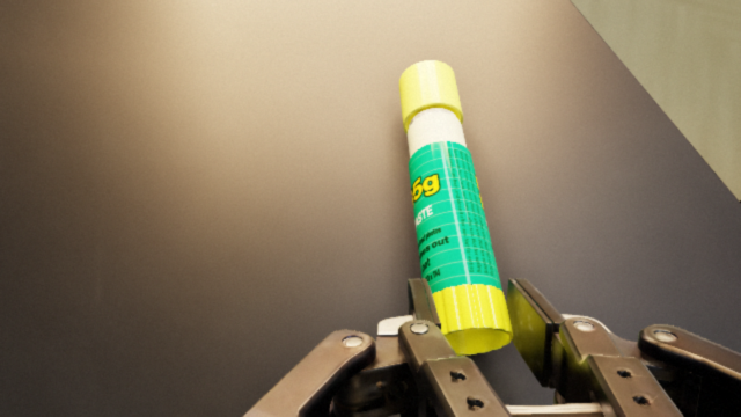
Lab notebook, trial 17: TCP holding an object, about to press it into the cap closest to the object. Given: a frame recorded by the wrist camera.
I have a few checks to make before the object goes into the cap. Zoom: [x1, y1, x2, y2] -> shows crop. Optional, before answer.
[310, 110, 560, 360]
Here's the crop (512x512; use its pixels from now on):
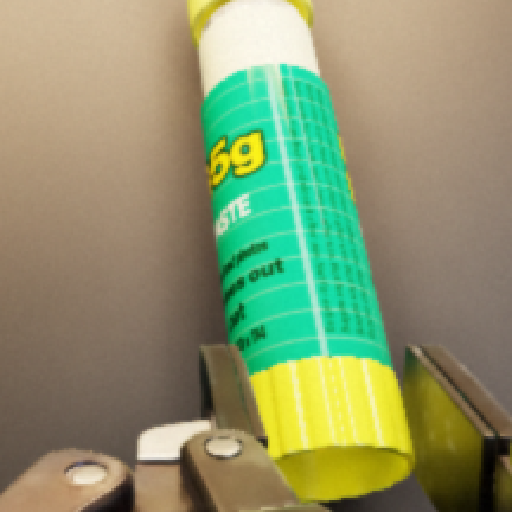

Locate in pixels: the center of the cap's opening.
x=251, y=28

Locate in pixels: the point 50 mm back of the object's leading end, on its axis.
x=280, y=198

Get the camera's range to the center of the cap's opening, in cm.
23.3 cm

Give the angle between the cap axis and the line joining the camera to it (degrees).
50.9°

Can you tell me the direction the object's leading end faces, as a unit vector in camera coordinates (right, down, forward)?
[-0.04, -0.82, 0.57]

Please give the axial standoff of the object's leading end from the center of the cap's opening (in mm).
1.5 mm

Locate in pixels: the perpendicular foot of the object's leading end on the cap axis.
x=252, y=33

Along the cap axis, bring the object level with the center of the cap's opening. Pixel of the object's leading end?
x=251, y=27

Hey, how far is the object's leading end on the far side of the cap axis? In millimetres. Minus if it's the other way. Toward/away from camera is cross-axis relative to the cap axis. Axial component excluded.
-0.5

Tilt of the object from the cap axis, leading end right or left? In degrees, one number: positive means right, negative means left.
-0.7

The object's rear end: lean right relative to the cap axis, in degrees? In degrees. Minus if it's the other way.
0.7

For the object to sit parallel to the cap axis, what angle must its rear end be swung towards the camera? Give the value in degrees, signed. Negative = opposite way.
-5.4

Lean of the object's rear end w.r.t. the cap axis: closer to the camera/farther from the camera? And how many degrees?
closer, 5.4°
